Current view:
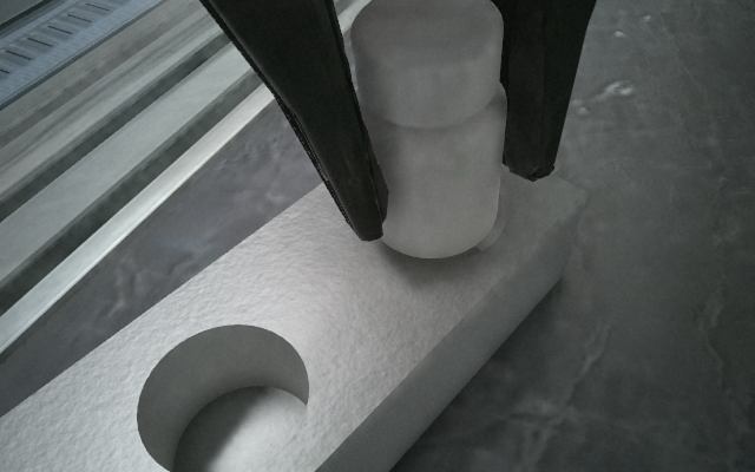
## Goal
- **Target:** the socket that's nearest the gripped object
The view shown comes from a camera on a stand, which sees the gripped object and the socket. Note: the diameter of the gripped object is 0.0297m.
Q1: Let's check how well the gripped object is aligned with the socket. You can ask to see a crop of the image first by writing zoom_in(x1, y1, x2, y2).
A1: zoom_in(160, 0, 590, 430)
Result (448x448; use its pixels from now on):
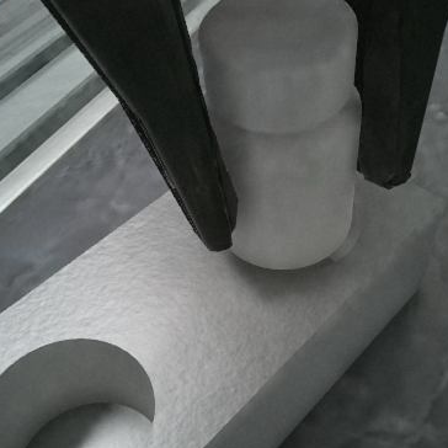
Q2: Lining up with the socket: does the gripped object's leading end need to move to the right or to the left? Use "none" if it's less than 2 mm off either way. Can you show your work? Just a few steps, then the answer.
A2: Lower end at [283, 220], socket at [289, 218]
Gap along the axis ≈ 2.0 mm
Pushed straight in, it lands at [283, 226]
Its miss has a component of 5.9 px to the left
Scale that way ≈ 4.4 px/mm
Offset = 5.9 / 4.4 = 1.3 mm
Answer: none
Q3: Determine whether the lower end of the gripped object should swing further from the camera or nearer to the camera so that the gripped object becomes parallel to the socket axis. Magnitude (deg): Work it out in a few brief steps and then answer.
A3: If it were straight, the gripped object would be seen about 45° from end-on
It's seen about 39° from end-on
Its top leans 45 - 39 = 6° nearer to the camera, so its lower end points further from the camera
Answer: 6 deg nearer
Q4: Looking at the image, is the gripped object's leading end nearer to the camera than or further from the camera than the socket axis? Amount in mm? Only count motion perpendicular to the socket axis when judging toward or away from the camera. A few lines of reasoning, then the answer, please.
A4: Lower end at [283, 220], socket at [289, 218]
Gap along the axis ≈ 2.0 mm
Pushed straight in, it lands at [283, 226]
Its miss has a component of 8.1 px nearer to the camera
Scale that way ≈ 3.13 px/mm
Offset = 8.1 / 3.13 = 2.6 mm
Answer: 2.6 mm nearer
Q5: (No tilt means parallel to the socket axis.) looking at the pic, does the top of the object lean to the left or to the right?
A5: left
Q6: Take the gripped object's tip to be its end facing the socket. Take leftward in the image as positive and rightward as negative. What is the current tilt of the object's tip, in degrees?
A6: -3°
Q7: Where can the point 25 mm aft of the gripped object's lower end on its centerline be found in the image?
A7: [280, 138]
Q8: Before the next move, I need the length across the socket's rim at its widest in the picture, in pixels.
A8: 141
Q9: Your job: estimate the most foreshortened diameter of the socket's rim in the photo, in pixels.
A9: 100
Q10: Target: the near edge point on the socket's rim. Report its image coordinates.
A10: [286, 272]
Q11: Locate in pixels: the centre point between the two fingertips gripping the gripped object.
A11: [298, 196]
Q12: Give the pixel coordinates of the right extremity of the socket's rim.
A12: [360, 222]
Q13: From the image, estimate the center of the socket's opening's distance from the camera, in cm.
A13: 15.1 cm
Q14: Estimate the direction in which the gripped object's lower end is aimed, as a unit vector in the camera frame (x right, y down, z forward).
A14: [0.09, 0.60, 0.80]
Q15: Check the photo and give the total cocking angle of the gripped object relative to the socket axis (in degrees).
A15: 6
